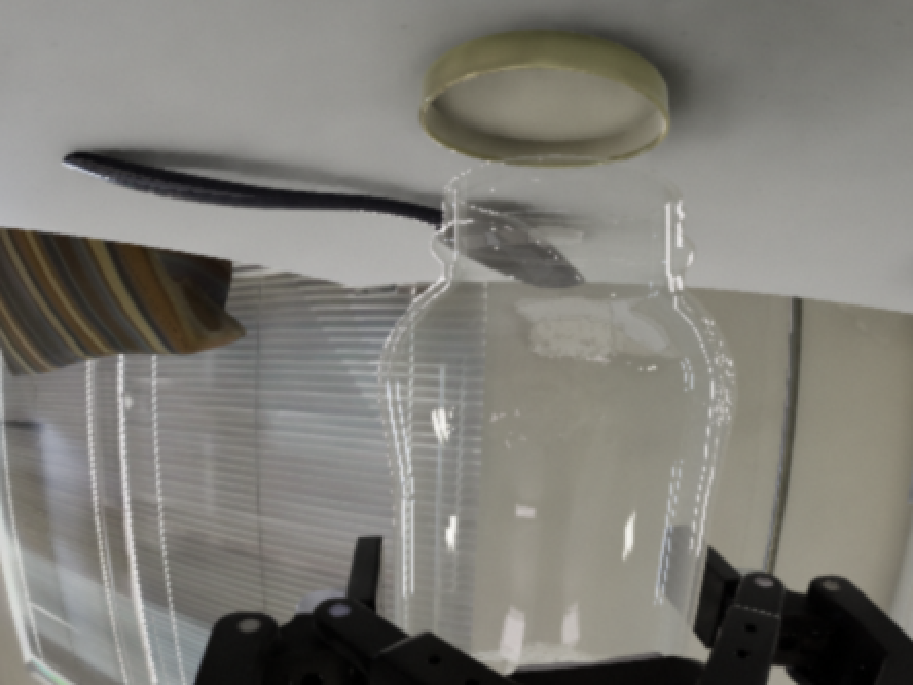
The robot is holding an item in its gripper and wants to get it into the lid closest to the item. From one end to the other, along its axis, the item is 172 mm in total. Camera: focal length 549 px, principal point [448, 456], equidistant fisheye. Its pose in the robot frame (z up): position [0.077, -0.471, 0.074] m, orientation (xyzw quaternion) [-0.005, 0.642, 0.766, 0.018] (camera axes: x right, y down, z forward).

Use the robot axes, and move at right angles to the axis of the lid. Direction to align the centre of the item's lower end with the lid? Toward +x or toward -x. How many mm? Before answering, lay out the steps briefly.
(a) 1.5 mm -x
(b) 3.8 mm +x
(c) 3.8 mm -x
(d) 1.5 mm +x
Move to the right ≈ -4.7 mm, along [-0.99, -0.16, 0.00]
Move further from the camera ≈ 5.3 mm, along [-0.16, 0.99, 0.00]
x: -4.7 × -0.99 + 5.3 × -0.16 = 3.8 mm
Answer: b
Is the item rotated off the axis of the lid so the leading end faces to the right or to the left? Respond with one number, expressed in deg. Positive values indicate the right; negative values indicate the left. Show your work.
Leading end at [563, 193]
50 mm back along its center line: [560, 393]
If it were straight, that would be at [558, 393]
The difference has a component of 2.4 px to the right
At about 4.07 px/mm, that's 2.4 / 4.07 = 0.6 mm
Its tail end leans asin(0.6 / 50) = 1° that way, so its leading end points to the left
Answer: -1
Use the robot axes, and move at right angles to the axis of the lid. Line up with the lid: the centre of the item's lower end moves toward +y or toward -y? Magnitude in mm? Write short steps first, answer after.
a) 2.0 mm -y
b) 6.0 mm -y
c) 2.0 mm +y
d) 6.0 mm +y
Move to the right ≈ -4.7 mm, along [-0.99, -0.16, 0.00]
Move further from the camera ≈ 5.3 mm, along [-0.16, 0.99, 0.00]
y: -4.7 × -0.16 + 5.3 × 0.99 = 6.0 mm
Answer: d
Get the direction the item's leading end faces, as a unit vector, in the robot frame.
[0.01, -0.02, -1.00]
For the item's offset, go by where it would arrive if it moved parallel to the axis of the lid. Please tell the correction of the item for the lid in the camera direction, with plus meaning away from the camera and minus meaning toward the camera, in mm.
+5.3 mm
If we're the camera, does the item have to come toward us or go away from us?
away from us
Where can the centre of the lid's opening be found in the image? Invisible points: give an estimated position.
[544, 126]
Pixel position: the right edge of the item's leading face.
[679, 201]
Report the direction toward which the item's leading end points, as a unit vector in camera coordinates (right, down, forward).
[0.02, -0.98, -0.19]
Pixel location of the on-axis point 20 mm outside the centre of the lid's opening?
[544, 195]
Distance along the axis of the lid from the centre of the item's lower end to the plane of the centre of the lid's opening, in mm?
21.1 mm
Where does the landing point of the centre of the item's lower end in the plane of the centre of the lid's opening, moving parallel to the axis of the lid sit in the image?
[562, 118]
